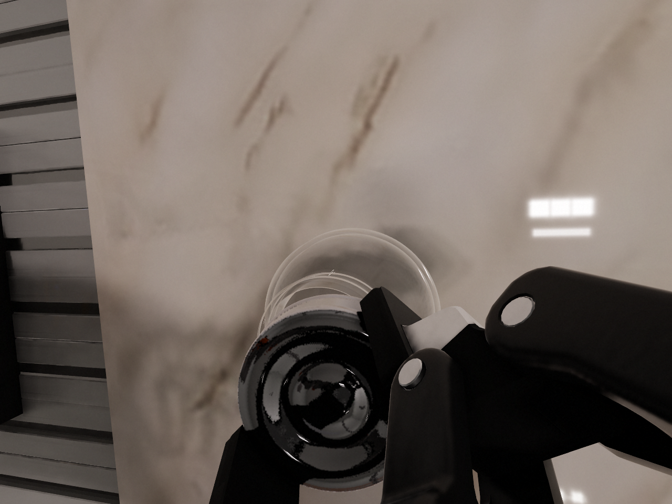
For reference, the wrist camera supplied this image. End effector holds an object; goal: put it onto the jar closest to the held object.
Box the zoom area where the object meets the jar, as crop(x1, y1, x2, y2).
crop(210, 164, 550, 504)
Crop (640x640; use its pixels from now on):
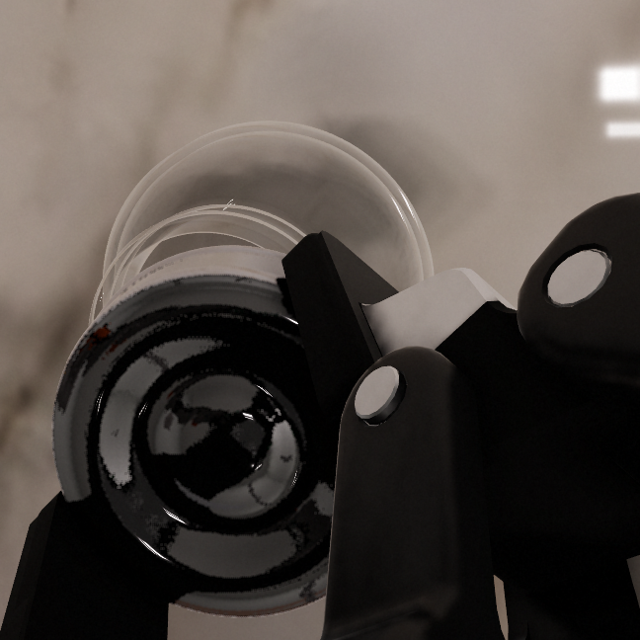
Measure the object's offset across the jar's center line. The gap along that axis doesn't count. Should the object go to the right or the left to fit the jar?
It should go to the left.
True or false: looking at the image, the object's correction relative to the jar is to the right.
False
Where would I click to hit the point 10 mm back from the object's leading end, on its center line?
(227, 439)
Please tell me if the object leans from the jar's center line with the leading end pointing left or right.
left
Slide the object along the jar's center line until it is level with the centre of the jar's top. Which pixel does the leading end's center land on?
(257, 376)
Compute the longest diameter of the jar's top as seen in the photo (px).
270
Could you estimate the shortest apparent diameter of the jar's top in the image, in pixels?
243
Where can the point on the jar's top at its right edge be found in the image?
(344, 365)
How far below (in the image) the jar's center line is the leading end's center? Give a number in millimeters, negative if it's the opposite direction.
4
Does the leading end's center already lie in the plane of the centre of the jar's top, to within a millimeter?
no
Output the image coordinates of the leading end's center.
(237, 409)
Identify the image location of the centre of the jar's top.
(208, 352)
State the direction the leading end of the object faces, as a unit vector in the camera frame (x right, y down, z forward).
[0.14, -0.11, 0.98]
